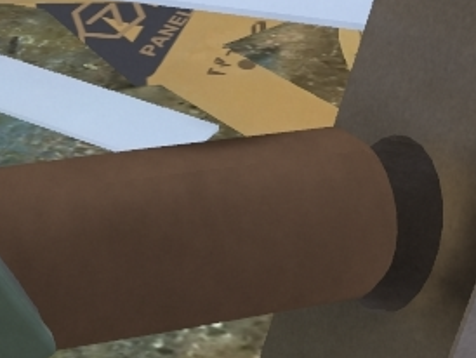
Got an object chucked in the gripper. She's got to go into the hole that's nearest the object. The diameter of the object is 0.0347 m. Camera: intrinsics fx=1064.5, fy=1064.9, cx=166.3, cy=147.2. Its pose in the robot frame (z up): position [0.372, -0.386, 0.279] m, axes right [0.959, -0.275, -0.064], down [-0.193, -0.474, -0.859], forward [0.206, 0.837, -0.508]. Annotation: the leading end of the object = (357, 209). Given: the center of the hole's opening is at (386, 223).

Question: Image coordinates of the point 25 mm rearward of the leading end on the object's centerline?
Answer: (245, 226)
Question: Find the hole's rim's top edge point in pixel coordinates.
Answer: (397, 134)
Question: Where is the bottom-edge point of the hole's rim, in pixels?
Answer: (375, 313)
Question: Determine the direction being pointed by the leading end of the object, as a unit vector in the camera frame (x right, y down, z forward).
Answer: [0.94, -0.11, 0.33]
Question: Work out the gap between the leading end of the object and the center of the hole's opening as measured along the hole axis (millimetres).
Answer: 7.1
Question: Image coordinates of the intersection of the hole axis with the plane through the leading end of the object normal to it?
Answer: (357, 219)
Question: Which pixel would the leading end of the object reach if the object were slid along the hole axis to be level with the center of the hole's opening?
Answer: (386, 213)
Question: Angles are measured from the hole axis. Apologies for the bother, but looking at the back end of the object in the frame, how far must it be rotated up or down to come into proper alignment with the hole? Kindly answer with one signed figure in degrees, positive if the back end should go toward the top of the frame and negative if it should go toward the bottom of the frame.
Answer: +14°
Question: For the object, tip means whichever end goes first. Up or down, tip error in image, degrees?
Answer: Up 14°
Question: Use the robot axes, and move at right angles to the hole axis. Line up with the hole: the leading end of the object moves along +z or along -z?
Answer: -z
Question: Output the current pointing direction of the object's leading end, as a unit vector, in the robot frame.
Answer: [0.99, 0.07, -0.13]
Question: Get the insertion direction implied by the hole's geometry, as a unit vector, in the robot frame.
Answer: [0.93, 0.00, -0.37]
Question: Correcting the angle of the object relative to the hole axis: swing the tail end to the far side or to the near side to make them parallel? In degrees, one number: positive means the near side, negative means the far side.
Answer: 3
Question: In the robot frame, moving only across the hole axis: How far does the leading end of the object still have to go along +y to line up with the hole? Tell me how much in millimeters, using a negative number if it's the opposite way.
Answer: -1.3
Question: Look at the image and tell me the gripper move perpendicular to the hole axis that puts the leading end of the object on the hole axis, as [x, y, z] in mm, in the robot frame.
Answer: [-0.6, -1.3, -1.5]
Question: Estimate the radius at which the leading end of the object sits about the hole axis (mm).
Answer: 2.0
